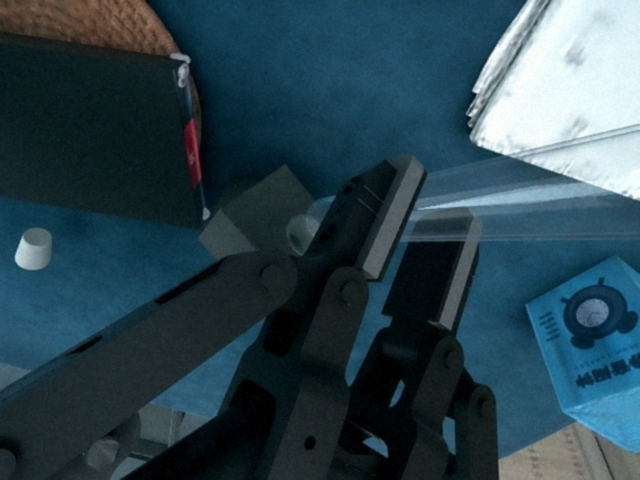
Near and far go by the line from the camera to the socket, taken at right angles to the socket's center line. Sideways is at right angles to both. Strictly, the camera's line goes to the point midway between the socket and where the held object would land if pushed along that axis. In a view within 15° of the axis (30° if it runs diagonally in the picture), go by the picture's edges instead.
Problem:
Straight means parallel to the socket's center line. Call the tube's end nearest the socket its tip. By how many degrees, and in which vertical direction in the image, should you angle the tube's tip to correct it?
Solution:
13° down
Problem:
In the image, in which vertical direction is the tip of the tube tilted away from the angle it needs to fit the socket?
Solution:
Up
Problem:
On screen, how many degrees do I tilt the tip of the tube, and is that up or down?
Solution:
13°, down
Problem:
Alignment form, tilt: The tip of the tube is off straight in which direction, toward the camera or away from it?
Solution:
The tip is off straight by 14° away from the camera.
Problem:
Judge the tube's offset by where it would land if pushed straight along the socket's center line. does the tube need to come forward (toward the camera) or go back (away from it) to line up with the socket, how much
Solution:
back, 2.7 mm
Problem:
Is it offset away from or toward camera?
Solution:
Toward
